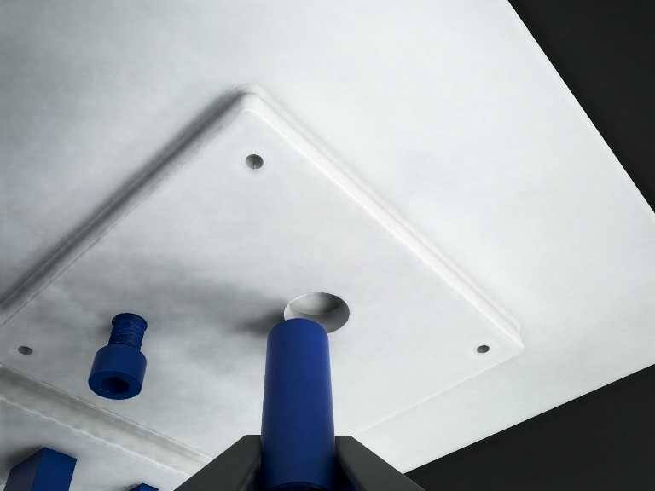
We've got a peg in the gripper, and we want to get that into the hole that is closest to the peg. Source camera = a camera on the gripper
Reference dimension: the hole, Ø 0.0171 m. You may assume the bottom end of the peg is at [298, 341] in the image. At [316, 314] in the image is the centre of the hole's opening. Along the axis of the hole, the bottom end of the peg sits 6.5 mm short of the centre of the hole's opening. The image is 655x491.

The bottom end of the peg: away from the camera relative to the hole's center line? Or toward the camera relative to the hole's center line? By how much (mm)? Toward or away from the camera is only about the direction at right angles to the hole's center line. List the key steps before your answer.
Leading end at [298, 341], hole at [316, 314]
Gap along the axis ≈ 6.5 mm
Pushed straight in, it lands at [297, 321]
Its miss has a component of 6.3 px away from the camera
Scale that way ≈ 2.43 px/mm
Offset = 6.3 / 2.43 = 2.6 mm
Answer: away, 2.6 mm

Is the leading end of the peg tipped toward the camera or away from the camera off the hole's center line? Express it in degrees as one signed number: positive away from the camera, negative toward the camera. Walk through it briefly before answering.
If it were straight, the peg would be seen about 52° from end-on
It's seen about 41° from end-on
Its tail end leans 52 - 41 = 11° toward the camera, so its leading end points away from the camera
Answer: 11
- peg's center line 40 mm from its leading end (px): [297, 470]
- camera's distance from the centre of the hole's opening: 16.4 cm
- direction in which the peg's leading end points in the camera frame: [-0.04, -0.53, 0.84]
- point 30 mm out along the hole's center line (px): [321, 414]
